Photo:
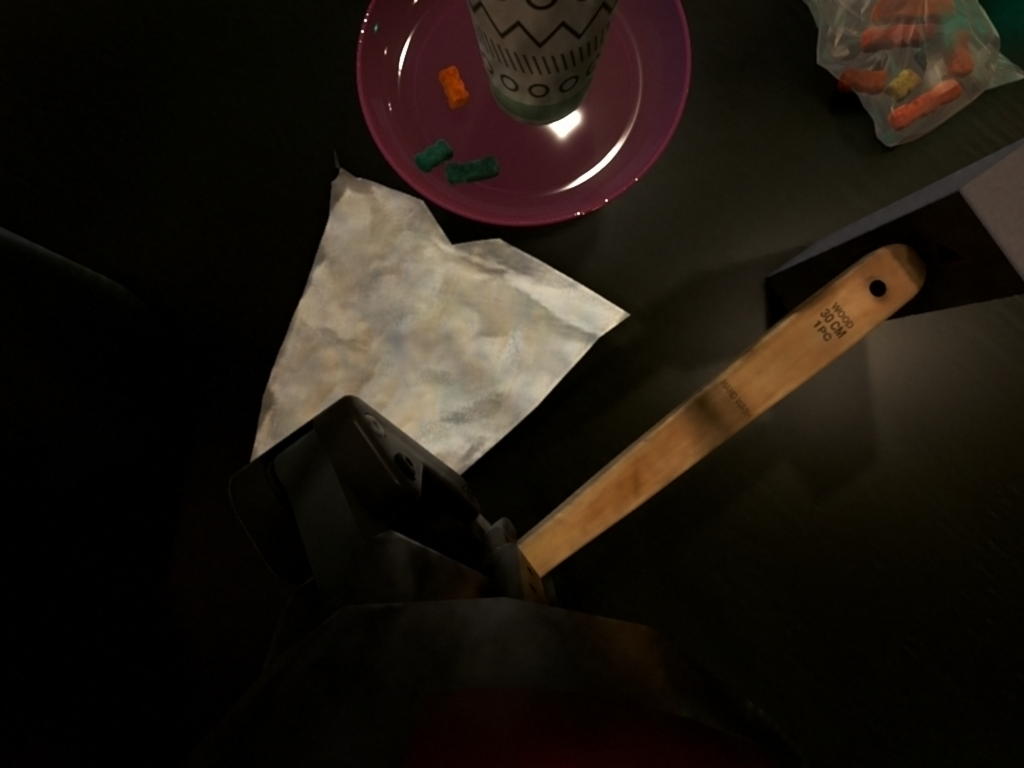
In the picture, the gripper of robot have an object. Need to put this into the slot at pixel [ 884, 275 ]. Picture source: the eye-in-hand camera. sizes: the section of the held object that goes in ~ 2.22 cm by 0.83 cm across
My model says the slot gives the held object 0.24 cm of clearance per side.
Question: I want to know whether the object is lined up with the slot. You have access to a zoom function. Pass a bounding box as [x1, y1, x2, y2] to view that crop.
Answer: [660, 110, 1000, 450]
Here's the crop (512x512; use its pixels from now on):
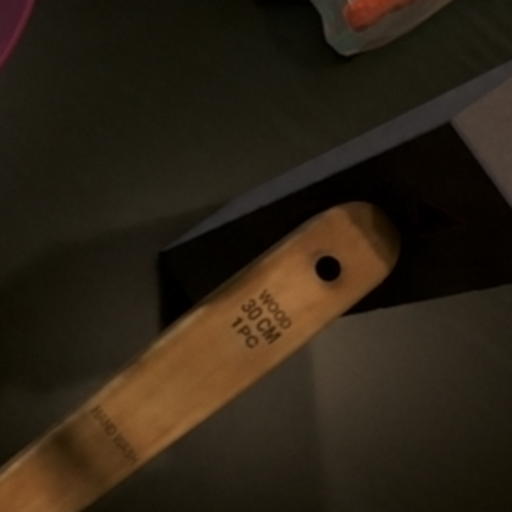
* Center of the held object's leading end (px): (378, 222)
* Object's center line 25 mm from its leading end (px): (306, 280)
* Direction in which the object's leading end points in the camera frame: [0.80, -0.60, 0.09]
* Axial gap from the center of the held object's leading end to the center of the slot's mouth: 3.5 mm
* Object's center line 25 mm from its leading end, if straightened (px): (297, 279)
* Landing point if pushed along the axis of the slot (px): (389, 214)
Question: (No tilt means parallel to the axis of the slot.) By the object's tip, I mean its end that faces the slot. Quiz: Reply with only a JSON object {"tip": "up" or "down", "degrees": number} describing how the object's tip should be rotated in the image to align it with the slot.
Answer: {"tip": "down", "degrees": 3.4}
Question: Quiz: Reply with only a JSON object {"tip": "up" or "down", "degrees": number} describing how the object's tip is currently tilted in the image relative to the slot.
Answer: {"tip": "up", "degrees": 3.4}
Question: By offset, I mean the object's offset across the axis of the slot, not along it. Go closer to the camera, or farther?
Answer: Farther.
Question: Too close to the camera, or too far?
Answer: Too close.
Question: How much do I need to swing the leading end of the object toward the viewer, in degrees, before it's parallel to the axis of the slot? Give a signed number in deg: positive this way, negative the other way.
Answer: +4.3
